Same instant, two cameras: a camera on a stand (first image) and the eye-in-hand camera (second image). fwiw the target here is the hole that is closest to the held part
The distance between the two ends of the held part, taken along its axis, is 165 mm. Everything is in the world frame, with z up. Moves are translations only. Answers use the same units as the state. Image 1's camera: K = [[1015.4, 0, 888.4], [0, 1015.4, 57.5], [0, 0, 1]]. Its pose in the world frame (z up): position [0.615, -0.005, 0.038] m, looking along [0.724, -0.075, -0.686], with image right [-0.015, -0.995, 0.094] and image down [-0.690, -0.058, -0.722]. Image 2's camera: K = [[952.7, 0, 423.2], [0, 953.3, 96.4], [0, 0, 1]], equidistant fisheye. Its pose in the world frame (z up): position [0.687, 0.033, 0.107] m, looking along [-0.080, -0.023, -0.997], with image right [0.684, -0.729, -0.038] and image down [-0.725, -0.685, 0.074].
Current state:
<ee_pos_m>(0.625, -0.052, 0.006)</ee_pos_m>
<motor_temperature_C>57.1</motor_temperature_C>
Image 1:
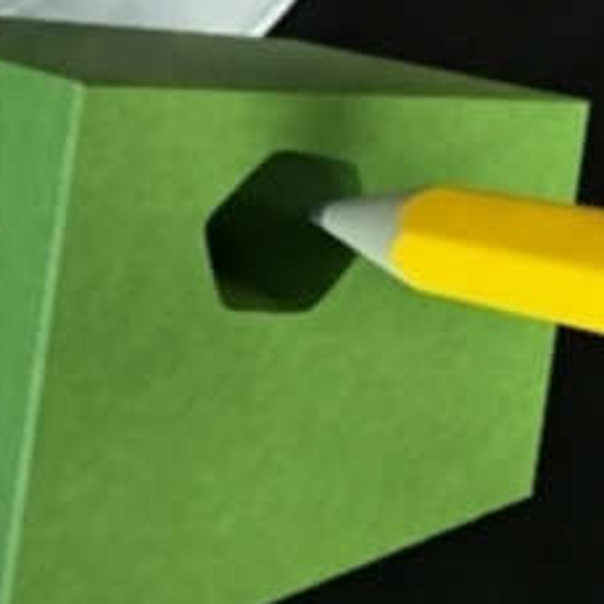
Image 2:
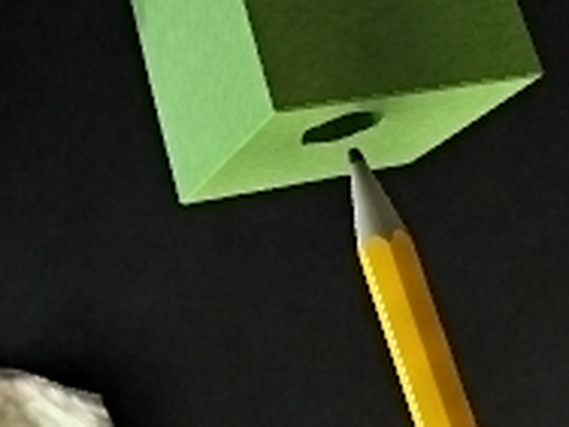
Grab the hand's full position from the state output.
(0.625, -0.052, 0.006)
